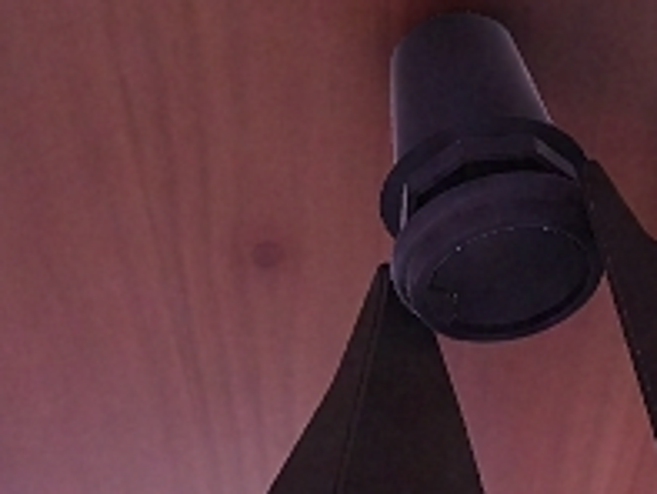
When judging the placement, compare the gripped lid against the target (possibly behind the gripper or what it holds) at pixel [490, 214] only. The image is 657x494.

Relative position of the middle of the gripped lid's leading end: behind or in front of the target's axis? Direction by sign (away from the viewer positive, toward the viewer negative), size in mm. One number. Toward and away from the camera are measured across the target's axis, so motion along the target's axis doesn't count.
2.2
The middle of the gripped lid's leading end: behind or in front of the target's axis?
behind
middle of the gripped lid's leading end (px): [501, 249]
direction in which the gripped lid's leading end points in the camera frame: [-0.20, -0.63, 0.75]
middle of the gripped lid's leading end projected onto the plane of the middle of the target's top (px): [494, 222]
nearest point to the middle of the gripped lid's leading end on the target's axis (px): [496, 241]
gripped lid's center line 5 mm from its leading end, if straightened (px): [507, 273]
